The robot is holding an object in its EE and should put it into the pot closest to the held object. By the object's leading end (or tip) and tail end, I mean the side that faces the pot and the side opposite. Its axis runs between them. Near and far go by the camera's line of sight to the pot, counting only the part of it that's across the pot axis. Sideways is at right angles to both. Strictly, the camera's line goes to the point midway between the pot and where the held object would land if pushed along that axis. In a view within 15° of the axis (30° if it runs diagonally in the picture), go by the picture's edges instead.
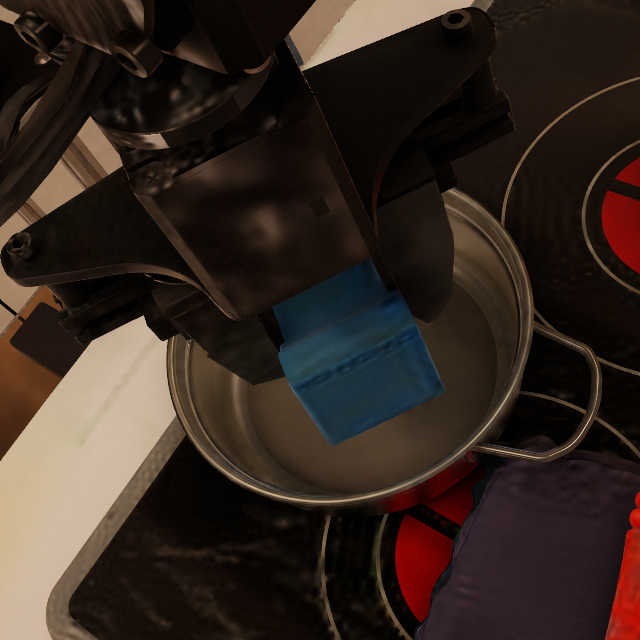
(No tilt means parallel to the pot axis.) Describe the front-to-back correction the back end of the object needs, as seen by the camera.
Leaning toward the camera
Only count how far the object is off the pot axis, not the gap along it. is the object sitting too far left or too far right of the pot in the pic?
too far right
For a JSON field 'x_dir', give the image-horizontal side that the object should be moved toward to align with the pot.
left
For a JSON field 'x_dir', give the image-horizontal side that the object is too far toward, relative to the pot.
right
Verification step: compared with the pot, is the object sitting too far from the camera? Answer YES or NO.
NO
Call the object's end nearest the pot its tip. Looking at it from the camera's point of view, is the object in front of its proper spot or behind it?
front
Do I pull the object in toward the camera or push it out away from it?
Push it out away from the camera, 10 mm.
